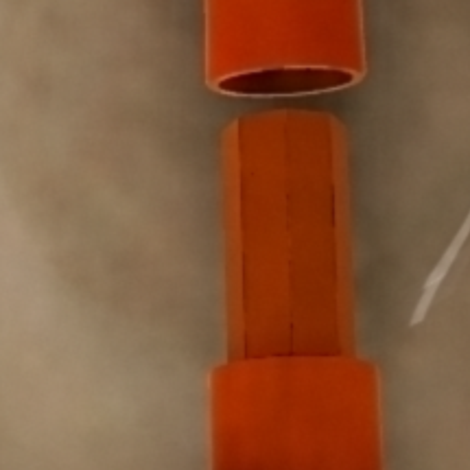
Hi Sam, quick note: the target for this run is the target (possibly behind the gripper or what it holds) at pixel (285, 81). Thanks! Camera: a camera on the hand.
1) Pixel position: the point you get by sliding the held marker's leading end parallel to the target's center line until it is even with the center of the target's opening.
(281, 78)
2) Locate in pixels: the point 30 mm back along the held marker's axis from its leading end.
(293, 399)
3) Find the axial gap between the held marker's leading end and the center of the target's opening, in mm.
5.7 mm
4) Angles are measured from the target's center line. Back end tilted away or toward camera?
toward
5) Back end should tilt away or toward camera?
away
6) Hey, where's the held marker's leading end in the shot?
(283, 129)
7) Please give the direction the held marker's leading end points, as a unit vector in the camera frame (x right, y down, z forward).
[0.00, -0.98, 0.22]
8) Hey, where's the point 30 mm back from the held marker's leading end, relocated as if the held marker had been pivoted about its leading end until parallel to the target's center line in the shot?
(293, 403)
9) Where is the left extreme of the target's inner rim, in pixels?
(217, 85)
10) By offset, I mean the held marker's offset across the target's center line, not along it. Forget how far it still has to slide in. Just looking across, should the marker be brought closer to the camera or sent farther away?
farther away
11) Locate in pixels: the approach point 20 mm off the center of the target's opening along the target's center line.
(291, 261)
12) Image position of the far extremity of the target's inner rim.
(285, 94)
